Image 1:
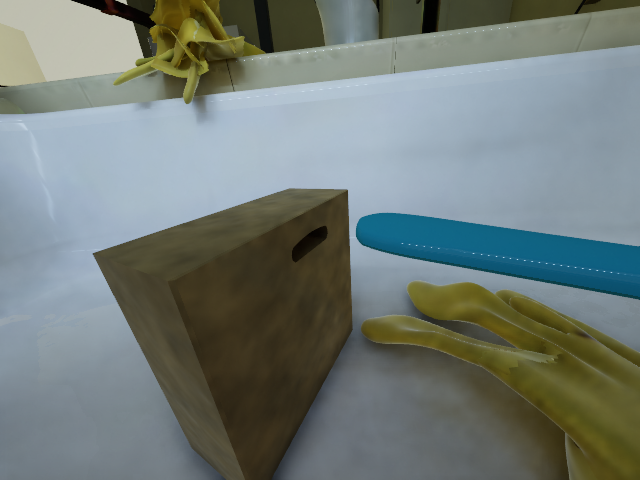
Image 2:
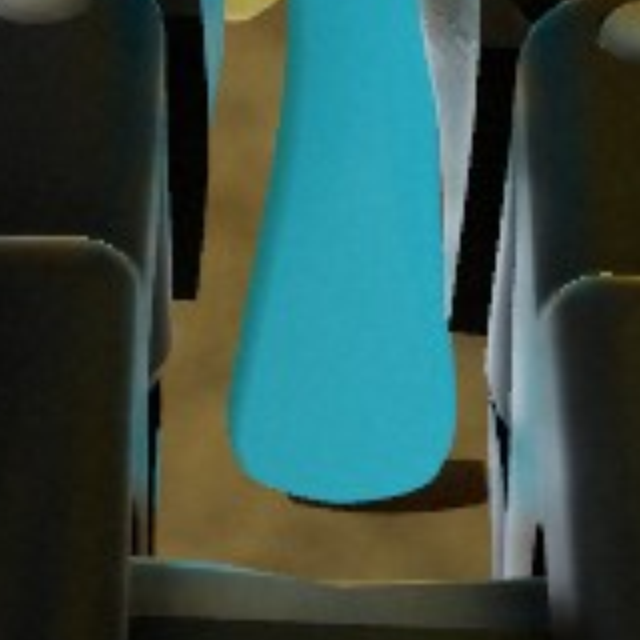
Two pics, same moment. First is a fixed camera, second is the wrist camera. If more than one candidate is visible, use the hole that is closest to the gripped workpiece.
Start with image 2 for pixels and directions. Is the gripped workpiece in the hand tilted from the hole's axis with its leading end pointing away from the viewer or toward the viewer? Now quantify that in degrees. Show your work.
If it were straight, the gripped workpiece would be seen about 24° from end-on
It's seen about 22° from end-on
Its back end leans 24 - 22 = 2° toward the viewer, so its leading end points away from the viewer
Answer: 2 degrees away
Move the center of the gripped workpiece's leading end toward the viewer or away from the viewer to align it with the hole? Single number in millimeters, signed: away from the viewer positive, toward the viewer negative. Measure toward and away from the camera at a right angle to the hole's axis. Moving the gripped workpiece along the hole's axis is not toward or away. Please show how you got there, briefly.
Image 2: leading end at (335, 483), hole at (387, 486)
Image 1: leading end at (360, 223), hole at (311, 240)
Let g be the gap along the axis, d the offset away from image 2's camera, and s the offset to the right in image 2
s ≈ -5.5 mm
In image 2 it looks 1.6 mm out along the axis: 0.39 g + 0.92 d + 0.02 s = 1.6
In image 1 it looks 15.0 mm out along the axis: 0.86 g + 0.34 d - 0.37 s = 15.0
Solving: g = 17.2 mm, d = -5.4 mm
Answer: 5.4
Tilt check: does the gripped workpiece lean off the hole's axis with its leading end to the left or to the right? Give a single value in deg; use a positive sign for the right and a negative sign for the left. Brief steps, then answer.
Leading end at (335, 483)
50 mm back along its center line: (347, 268)
If it were straight, that would be at (268, 267)
The difference has a component of 75.7 px to the right
At about 10.98 px/mm, that's 75.7 / 10.98 = 6.9 mm
Its back end leans asin(6.9 / 50) = 8° that way, so its leading end points to the left
Answer: -8
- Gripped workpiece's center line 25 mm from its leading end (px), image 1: (447, 236)
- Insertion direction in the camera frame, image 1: [-0.87, -0.12, 0.47]
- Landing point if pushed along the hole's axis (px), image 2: (353, 542)
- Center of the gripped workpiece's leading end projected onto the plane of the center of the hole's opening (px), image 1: (315, 219)
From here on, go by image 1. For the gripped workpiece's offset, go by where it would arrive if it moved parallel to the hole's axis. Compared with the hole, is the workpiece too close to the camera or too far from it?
Too far
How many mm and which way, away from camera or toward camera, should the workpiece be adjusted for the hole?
0.7 mm toward the camera.
